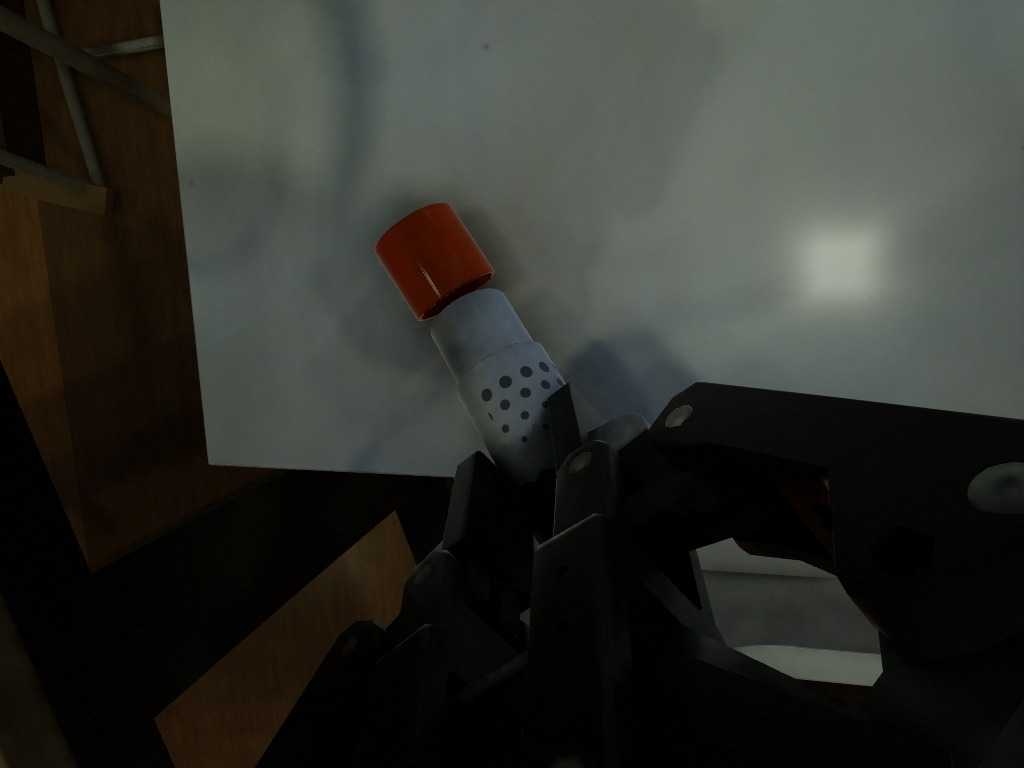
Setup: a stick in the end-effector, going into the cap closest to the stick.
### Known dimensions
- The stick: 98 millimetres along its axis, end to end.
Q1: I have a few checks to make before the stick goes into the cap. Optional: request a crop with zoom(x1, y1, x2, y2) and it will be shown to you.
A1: zoom(300, 240, 580, 520)
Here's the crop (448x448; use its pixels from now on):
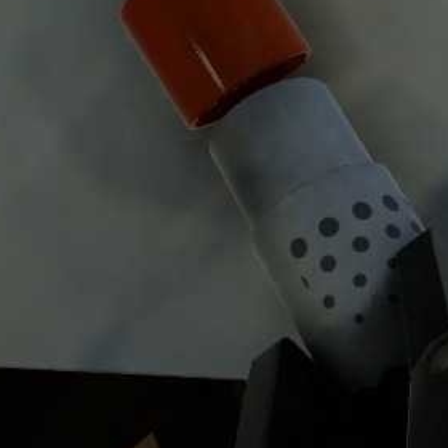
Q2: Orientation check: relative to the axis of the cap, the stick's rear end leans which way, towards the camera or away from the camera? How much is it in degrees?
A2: 21° towards
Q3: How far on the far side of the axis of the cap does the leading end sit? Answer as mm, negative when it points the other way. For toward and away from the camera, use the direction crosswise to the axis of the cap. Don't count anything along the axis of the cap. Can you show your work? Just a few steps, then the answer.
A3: Leading end at (269, 121), cap at (250, 90)
Gap along the axis ≈ 7.7 mm
Pushed straight in, it lands at (245, 85)
Its miss has a component of 7.6 px towards the camera
Scale that way ≈ 0.8 px/mm
Offset = 7.6 / 0.8 = 9.5 mm
Answer: -9.5
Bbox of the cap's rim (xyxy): [194, 53, 306, 127]
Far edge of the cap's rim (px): (255, 98)
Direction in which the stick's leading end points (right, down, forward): [-0.47, -0.81, 0.34]
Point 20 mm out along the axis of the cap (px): (309, 181)
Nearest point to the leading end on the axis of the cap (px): (273, 125)
